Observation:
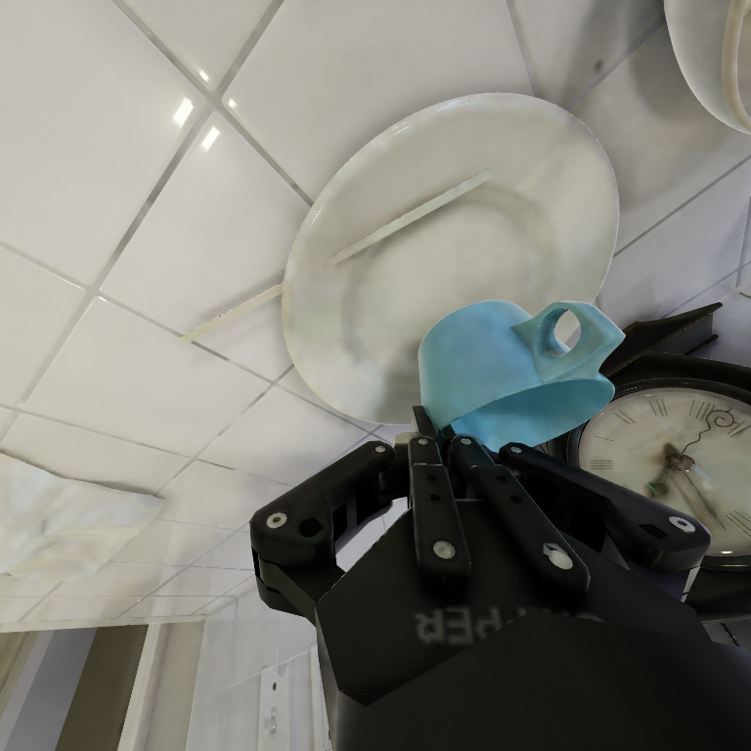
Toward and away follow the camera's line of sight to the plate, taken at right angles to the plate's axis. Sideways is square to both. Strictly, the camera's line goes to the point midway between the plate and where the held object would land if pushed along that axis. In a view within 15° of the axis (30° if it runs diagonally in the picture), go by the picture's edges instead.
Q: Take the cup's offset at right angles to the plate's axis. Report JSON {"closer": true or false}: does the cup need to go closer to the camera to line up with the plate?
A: {"closer": true}

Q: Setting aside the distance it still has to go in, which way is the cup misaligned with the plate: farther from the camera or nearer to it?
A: Farther

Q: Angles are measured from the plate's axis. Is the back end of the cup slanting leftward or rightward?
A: It slants leftward.

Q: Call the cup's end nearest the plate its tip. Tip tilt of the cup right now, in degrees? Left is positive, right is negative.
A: -10°

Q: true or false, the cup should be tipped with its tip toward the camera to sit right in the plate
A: false

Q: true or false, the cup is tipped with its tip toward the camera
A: true
